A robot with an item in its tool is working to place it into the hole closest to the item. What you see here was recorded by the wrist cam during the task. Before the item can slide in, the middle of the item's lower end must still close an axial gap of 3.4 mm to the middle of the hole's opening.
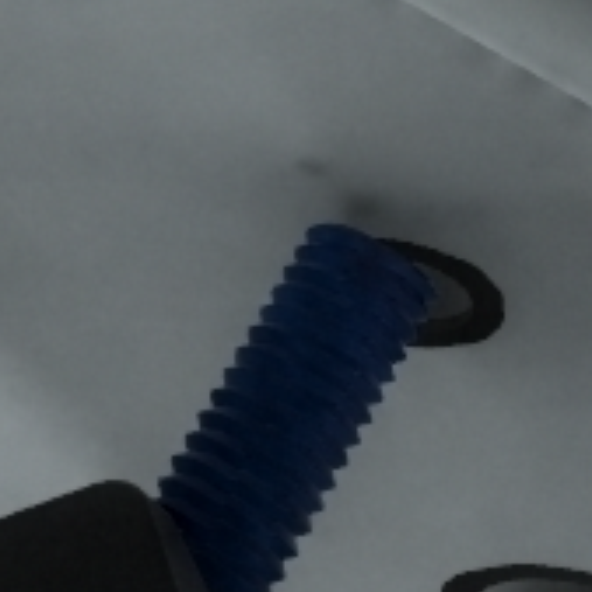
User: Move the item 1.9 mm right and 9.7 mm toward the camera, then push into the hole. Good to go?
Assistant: Not yet. That move goes the wrong way. Swing the item's tail end 17° right and 13° toward the camera, pivoting on its leading end. Move the item 1.9 mm right and 9.7 mm away from the camera. Then push it straight in.

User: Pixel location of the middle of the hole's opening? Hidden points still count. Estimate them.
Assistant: [401, 295]

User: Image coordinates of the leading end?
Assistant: [375, 259]

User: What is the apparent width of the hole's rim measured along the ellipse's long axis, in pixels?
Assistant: 145 px

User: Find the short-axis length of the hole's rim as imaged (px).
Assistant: 69 px

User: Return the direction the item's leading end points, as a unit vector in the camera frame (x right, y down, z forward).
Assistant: [0.51, -0.75, 0.42]

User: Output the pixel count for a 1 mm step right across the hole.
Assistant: 16.5

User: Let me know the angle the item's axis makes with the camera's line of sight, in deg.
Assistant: 75°

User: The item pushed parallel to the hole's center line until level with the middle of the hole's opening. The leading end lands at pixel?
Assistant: [387, 207]

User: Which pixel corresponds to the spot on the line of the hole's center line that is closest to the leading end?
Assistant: [390, 346]

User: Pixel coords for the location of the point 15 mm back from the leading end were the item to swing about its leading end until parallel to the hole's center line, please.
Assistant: [313, 517]

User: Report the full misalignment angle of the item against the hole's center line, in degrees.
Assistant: 21°
